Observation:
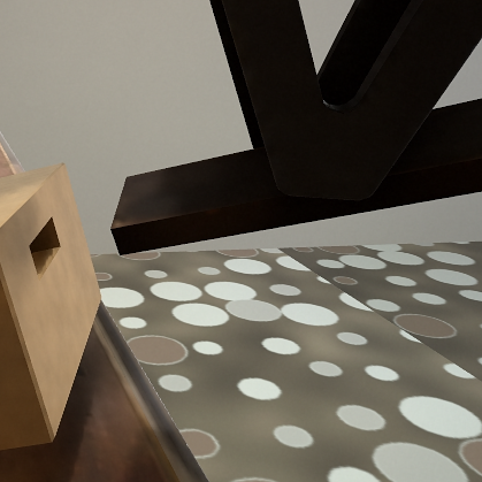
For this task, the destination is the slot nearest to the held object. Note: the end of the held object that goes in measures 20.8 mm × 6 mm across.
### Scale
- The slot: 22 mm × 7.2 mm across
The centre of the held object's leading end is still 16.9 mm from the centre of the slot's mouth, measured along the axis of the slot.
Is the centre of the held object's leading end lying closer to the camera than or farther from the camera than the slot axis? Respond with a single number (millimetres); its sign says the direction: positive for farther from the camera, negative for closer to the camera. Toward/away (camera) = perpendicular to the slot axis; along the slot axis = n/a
-1.1

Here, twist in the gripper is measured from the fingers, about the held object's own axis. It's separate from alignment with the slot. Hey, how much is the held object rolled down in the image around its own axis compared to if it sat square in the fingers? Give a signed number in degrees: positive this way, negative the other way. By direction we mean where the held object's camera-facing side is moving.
12

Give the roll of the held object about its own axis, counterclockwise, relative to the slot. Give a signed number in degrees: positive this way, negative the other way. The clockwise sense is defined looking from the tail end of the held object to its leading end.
15

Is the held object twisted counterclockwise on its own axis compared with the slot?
yes

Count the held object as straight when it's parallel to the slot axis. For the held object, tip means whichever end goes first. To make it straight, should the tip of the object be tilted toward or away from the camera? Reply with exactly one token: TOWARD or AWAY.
TOWARD

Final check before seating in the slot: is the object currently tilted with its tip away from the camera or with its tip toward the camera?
It is tilted with its tip 5° away from the camera.

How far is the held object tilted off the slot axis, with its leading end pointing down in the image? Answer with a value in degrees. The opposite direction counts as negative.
-1

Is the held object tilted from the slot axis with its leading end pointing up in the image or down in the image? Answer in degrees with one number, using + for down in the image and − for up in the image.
-1

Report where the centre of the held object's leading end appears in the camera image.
(121, 214)

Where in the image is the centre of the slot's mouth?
(46, 246)

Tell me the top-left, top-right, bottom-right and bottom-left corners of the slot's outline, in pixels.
(51, 216), (60, 246), (39, 281), (28, 245)

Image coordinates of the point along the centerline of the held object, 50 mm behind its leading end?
(393, 160)

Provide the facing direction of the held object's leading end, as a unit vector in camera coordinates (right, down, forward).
[-0.94, 0.18, 0.30]

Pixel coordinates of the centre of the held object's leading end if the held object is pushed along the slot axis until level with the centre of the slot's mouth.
(41, 232)
